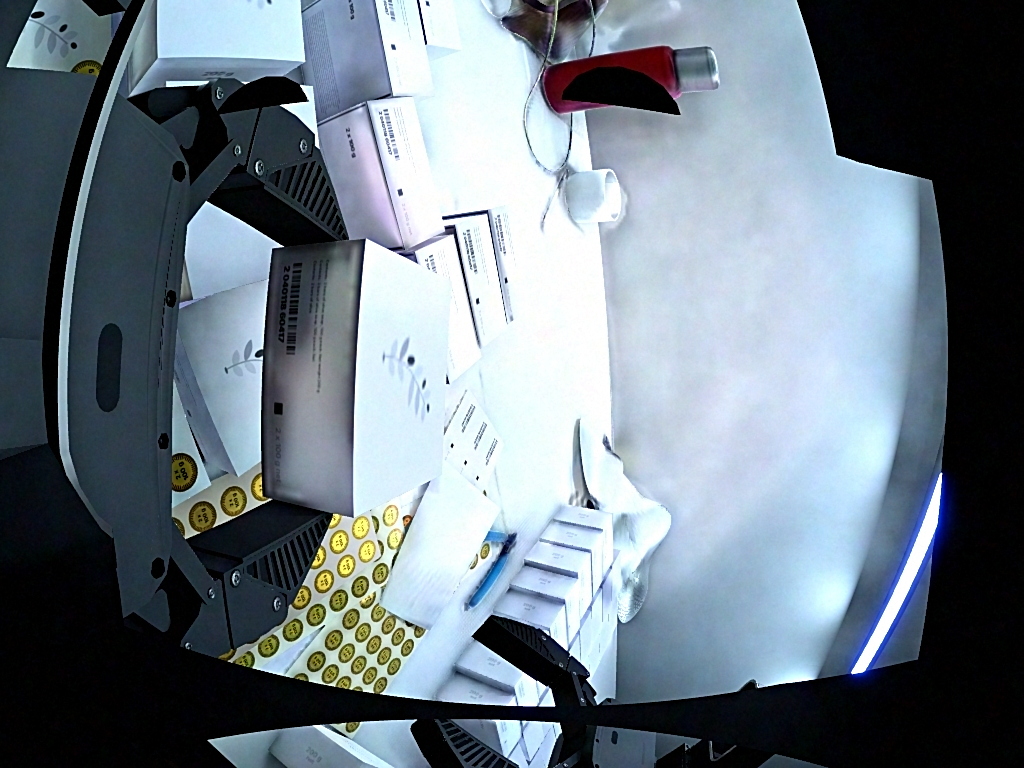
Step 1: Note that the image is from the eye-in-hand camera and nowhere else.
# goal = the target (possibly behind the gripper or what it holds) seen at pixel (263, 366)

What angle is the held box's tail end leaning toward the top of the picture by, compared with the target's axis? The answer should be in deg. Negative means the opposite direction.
1
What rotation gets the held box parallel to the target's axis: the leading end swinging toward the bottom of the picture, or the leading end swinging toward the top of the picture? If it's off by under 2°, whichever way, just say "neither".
neither
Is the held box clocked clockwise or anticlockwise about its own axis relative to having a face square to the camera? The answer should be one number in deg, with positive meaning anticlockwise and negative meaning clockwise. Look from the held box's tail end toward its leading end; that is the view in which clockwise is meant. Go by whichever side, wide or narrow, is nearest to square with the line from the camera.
2
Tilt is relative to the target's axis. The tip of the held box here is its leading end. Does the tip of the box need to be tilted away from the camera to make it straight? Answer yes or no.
yes
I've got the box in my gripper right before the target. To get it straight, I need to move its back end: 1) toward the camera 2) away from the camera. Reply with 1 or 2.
1
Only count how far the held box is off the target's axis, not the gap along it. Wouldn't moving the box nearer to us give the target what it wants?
No
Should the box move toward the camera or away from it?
away
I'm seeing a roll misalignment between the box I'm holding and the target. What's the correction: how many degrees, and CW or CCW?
26° CCW
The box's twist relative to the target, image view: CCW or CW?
CW
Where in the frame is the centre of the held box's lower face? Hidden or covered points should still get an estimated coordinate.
(323, 373)
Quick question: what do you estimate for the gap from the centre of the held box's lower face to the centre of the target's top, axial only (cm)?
7.0 cm
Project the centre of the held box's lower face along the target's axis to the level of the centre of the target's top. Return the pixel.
(253, 366)
